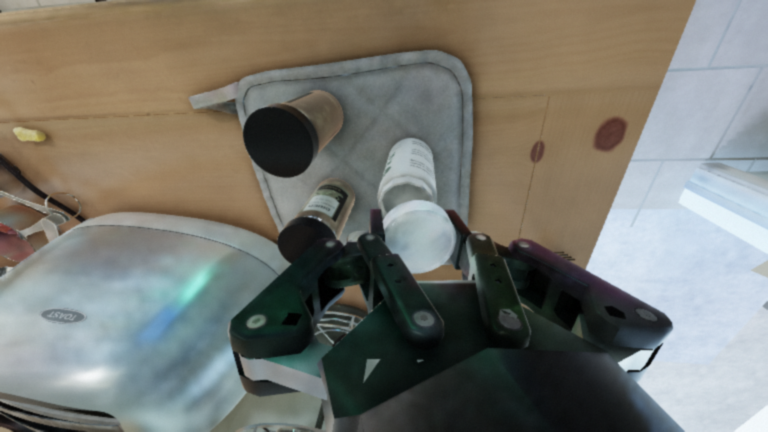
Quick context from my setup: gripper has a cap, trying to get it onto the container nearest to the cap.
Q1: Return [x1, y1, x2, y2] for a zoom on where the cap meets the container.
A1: [330, 160, 480, 310]
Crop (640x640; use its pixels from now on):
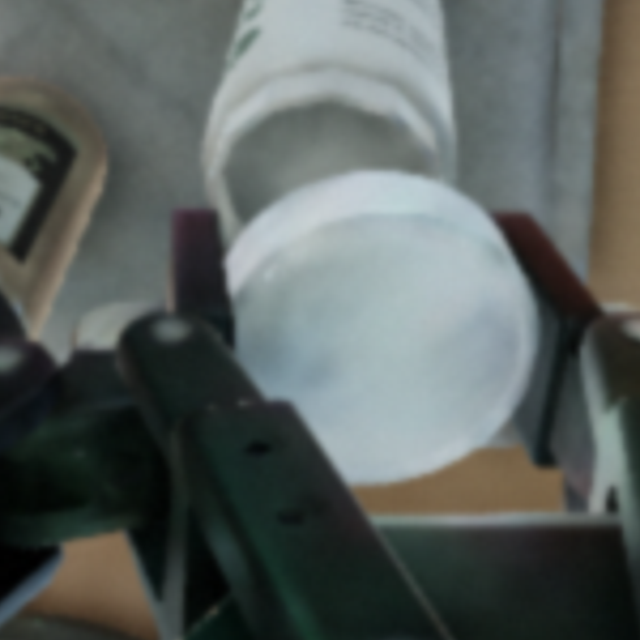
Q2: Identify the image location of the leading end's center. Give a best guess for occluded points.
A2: [365, 309]
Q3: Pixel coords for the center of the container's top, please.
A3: [324, 200]
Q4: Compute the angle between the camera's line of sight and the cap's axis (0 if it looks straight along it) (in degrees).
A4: 32.6 degrees
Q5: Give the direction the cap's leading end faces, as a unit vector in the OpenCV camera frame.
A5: [-0.05, -0.47, 0.88]
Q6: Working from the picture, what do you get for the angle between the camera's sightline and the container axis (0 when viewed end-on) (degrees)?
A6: 29.6 degrees
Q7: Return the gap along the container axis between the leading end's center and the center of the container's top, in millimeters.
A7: 22.7 mm
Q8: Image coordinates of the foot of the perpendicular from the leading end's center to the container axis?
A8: [318, 283]
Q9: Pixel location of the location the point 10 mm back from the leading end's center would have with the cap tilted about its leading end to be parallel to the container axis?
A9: [364, 353]
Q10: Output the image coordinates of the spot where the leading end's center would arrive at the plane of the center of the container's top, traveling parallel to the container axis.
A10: [365, 223]
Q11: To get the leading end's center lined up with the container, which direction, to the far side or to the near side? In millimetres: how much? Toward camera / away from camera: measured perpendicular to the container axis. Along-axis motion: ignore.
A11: Near side, 3.9 mm
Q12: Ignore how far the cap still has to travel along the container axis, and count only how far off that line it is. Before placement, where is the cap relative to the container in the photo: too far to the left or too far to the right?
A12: It's too far to the right.
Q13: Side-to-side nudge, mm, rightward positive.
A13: -6.5 mm
